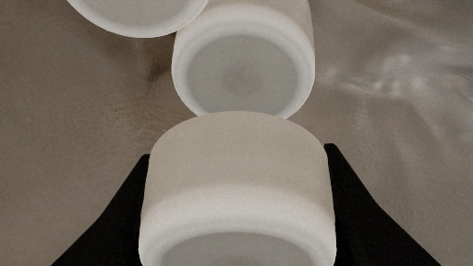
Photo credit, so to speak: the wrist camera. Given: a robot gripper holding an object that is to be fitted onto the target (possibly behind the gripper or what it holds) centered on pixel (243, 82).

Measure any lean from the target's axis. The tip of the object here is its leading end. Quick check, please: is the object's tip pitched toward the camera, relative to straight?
Yes

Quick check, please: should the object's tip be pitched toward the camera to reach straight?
No

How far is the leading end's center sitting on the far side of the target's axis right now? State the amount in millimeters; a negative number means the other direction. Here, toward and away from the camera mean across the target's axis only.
0.1
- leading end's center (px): (238, 170)
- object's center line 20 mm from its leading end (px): (237, 229)
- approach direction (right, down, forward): [0.04, -0.69, 0.72]
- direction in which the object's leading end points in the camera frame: [0.01, -0.77, 0.64]
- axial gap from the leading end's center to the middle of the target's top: 42.3 mm
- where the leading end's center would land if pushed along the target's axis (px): (242, 82)
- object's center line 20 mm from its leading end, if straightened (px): (235, 224)
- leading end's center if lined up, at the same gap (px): (239, 170)
